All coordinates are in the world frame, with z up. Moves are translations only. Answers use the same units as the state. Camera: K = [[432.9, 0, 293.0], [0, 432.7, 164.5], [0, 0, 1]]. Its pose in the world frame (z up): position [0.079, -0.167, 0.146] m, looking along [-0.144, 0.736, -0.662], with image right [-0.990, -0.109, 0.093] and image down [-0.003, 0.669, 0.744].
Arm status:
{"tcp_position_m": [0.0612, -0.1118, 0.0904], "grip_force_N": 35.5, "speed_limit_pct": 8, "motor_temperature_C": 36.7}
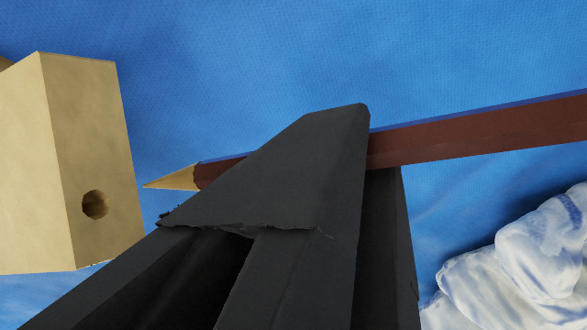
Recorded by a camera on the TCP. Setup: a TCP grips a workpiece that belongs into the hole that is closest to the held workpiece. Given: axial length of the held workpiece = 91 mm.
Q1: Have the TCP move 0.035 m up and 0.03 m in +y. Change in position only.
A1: [0.0000, 0.0300, 0.0350]
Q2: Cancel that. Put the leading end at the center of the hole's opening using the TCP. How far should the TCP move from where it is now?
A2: [0.0138, 0.0113, -0.0031]
